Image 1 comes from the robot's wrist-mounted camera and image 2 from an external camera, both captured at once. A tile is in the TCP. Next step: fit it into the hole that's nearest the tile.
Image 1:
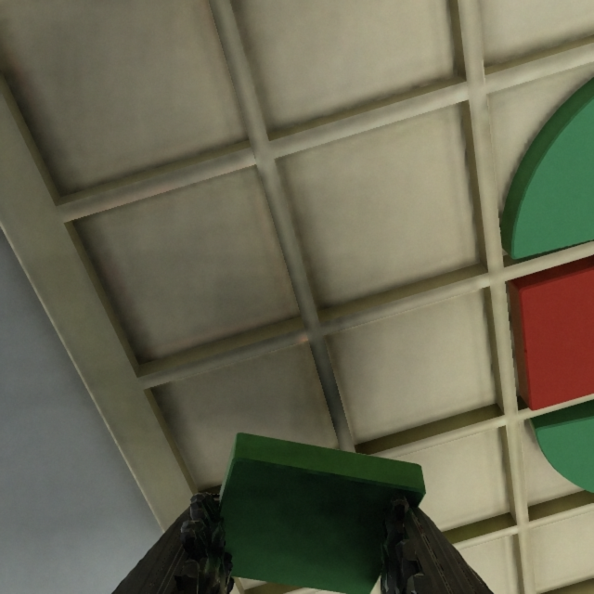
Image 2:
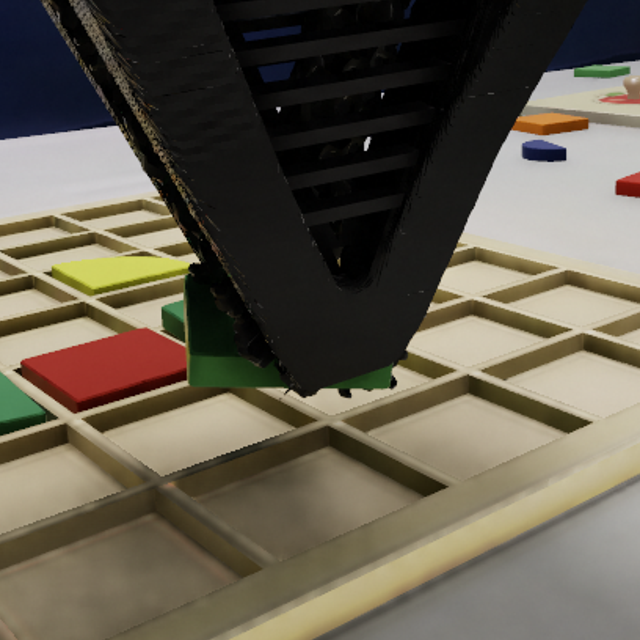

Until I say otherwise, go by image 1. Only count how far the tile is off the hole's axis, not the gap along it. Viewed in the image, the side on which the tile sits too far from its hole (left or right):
Right

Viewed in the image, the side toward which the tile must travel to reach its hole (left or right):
Left

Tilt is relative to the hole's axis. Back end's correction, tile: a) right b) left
a

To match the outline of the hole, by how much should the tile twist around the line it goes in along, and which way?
Anticlockwise, 28°.

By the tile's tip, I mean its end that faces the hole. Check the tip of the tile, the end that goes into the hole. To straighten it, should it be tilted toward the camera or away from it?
Away from it
